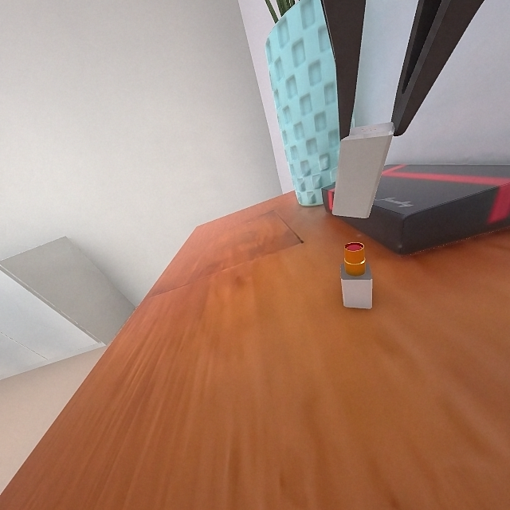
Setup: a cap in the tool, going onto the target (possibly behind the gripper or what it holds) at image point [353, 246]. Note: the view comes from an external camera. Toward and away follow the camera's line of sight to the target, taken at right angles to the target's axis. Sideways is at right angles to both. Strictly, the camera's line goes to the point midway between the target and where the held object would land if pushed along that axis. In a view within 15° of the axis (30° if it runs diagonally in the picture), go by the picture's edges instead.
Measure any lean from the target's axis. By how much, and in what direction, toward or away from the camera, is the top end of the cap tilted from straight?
10° toward the camera

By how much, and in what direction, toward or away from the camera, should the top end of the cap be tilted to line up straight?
10° away from the camera

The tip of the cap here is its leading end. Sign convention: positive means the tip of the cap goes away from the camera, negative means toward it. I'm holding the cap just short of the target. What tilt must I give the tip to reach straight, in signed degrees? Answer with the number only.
-10

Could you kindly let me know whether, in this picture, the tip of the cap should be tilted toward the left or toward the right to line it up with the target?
The tip should be tilted toward the right.

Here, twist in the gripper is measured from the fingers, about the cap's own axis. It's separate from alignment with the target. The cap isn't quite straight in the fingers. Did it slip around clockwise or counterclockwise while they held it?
It slipped around clockwise, 13 degrees.

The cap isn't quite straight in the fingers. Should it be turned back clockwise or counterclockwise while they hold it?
It should be turned back counterclockwise, 13 degrees.

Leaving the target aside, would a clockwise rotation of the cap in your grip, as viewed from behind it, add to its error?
Yes
